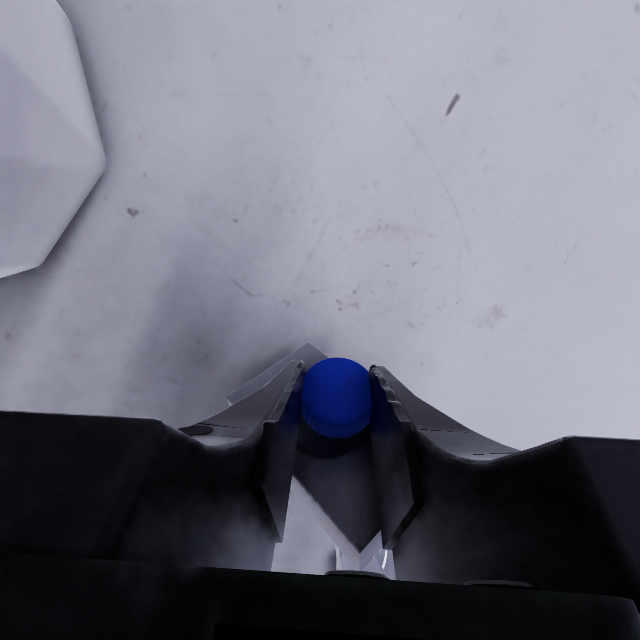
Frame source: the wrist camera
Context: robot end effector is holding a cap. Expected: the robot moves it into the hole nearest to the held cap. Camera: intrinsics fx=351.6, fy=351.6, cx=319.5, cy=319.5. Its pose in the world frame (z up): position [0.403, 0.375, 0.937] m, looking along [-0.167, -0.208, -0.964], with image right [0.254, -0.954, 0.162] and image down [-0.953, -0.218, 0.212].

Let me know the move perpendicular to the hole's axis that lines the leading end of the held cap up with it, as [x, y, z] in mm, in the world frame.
[-4.4, 4.7, 3.9]

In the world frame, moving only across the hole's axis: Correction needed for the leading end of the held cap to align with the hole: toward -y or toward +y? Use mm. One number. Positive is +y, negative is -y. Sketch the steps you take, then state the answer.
Move to the right ≈ -5.3 mm, along [0.34, -0.93, 0.15]
Move further from the camera ≈ -5.4 mm, along [0.49, 0.04, -0.87]
y: -5.3 × -0.93 + -5.4 × 0.04 = 4.7 mm
Answer: 4.7

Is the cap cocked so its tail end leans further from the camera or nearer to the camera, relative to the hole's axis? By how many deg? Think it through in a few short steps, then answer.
If it were straight, the cap would be seen about 35° from end-on
It's seen about 27° from end-on
Its tail end leans 35 - 27 = 8° nearer to the camera, so its leading end points further from the camera
Answer: 8° nearer

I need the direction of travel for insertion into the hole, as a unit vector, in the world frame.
[-0.80, -0.37, -0.47]

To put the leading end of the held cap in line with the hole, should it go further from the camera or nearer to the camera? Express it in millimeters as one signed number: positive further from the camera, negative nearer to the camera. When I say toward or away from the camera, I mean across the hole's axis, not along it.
-5.4

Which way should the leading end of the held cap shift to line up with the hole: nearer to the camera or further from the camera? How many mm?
5.4 mm nearer

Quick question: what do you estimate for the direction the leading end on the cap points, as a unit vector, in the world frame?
[-0.75, -0.30, -0.59]

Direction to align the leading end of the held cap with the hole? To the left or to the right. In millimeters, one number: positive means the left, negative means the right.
5.3

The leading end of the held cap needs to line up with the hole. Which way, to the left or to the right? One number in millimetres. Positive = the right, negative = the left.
-5.3

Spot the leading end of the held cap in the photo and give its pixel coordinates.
(337, 402)

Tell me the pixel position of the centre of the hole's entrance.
(325, 420)

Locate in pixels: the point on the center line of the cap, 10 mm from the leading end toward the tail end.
(337, 390)

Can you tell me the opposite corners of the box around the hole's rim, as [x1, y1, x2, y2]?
[286, 387, 366, 458]

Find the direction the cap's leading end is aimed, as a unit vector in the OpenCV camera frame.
[0.00, 0.65, 0.76]

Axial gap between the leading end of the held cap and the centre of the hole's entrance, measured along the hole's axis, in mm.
4.1 mm

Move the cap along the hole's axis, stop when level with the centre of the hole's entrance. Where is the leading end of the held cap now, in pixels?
(337, 408)
